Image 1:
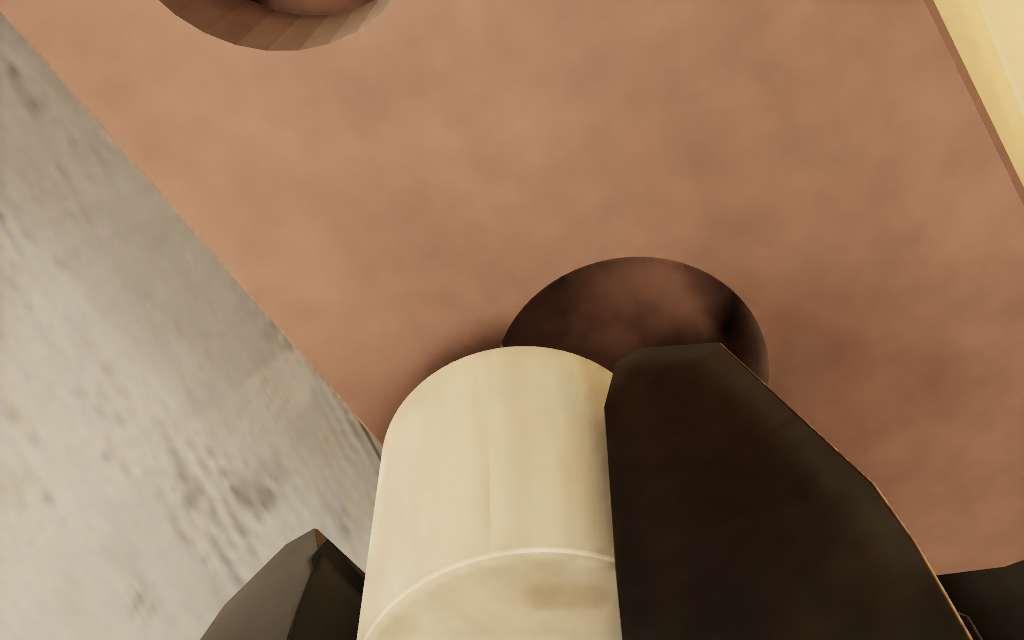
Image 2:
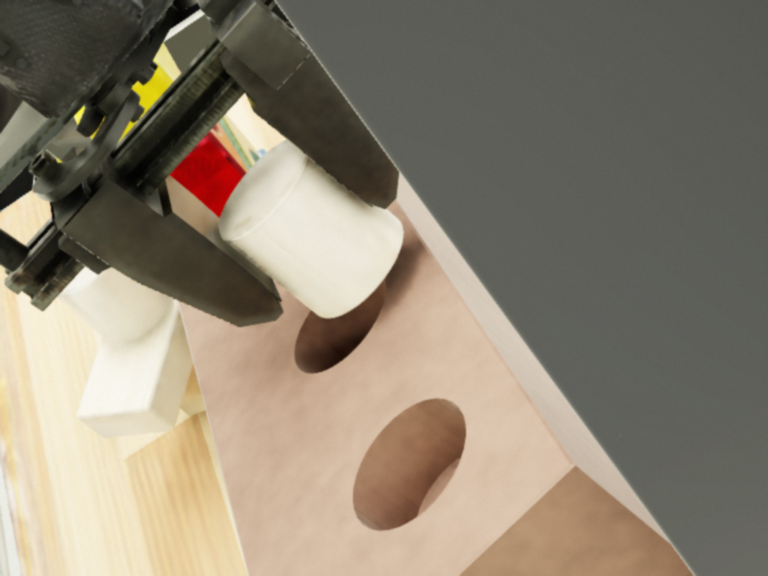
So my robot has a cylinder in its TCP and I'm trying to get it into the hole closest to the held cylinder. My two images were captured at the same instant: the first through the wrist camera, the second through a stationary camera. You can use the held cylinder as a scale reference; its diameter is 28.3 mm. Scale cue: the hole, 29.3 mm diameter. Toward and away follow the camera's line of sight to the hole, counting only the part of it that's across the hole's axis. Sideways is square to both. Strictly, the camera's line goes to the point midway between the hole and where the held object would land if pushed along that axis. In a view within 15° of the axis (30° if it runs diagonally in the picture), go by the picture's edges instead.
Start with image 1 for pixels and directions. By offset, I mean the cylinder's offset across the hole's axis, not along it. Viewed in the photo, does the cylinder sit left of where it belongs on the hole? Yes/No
Yes

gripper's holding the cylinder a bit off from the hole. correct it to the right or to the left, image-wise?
to the right

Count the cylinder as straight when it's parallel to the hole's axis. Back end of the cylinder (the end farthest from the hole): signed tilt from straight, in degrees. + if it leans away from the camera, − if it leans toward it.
2°

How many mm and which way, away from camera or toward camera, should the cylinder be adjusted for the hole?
3.9 mm toward the camera.

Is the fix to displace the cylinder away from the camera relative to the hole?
No

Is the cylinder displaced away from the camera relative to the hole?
Yes
